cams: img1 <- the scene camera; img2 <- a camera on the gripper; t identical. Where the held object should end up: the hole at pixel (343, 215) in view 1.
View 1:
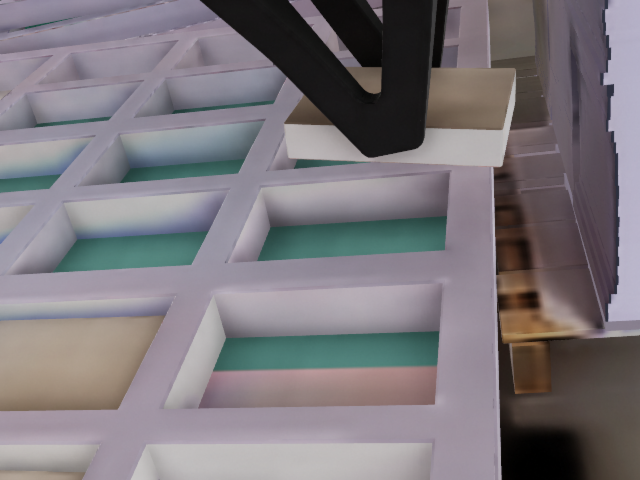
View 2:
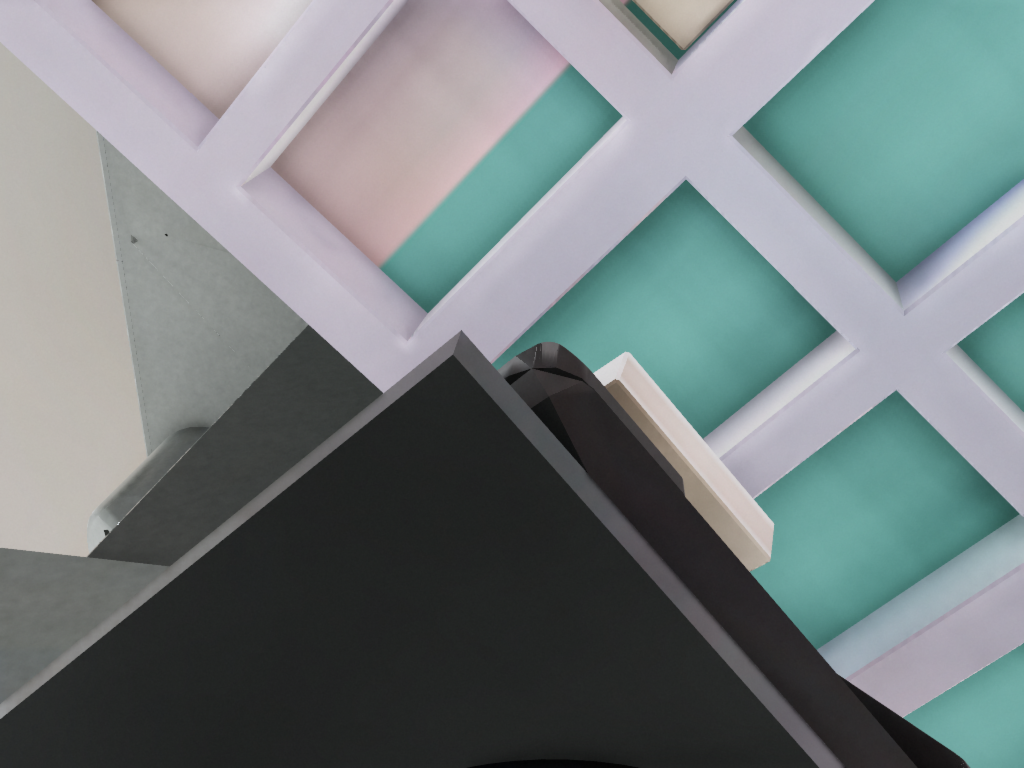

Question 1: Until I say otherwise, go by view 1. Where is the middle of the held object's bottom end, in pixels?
[405, 130]
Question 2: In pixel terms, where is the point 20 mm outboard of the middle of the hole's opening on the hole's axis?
[331, 149]
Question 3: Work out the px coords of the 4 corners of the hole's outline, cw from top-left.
[260, 186], [450, 172], [445, 250], [225, 262]
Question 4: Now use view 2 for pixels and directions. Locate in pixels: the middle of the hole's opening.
[650, 372]
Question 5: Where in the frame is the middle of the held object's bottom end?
[577, 514]
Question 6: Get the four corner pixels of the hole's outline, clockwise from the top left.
[459, 392], [685, 178], [858, 350], [619, 539]
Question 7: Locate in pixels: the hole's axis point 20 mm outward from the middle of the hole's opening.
[638, 422]
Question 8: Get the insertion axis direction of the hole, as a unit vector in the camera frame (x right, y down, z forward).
[0.20, -0.41, 0.89]
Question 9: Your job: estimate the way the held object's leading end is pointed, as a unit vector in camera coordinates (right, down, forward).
[0.25, -0.46, 0.86]
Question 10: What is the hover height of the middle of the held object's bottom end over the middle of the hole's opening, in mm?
21.2 mm
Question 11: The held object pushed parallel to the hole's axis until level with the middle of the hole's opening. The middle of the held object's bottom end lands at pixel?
[594, 454]
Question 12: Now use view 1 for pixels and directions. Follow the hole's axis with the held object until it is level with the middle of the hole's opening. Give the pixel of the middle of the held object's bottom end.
[414, 201]
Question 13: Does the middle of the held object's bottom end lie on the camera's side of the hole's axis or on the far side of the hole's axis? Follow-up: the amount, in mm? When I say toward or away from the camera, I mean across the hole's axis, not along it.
far side, 1.5 mm
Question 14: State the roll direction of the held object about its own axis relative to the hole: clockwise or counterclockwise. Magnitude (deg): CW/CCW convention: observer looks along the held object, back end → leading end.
clockwise, 6 degrees
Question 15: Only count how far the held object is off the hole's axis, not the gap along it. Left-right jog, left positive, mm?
19.5 mm
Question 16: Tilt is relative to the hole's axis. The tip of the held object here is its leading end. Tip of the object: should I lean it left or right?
Right.
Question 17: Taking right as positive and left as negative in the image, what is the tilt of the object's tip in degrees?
-4°
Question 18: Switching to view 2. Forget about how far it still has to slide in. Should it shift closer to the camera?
Yes
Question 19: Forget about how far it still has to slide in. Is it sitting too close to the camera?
No
